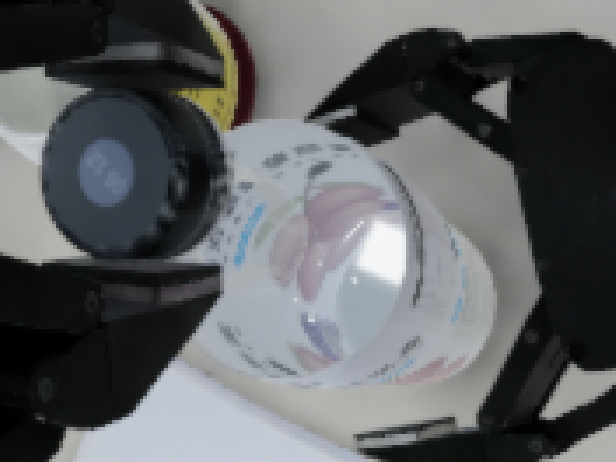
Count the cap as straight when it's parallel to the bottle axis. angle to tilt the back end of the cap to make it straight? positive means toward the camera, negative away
-5°
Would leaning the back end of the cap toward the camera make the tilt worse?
Yes
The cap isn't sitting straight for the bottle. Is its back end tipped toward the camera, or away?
Toward
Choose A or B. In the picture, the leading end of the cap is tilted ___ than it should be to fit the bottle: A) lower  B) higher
B
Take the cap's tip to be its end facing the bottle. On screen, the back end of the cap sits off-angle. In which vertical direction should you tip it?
Up
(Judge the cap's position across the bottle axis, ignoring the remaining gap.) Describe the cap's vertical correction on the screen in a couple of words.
Move it down
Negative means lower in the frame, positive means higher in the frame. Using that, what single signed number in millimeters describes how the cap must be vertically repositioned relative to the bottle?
-3.5 mm
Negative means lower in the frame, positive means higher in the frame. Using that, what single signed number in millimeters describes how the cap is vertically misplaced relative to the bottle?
+3.5 mm
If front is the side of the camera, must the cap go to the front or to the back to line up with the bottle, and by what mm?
To the front, 6.5 mm.
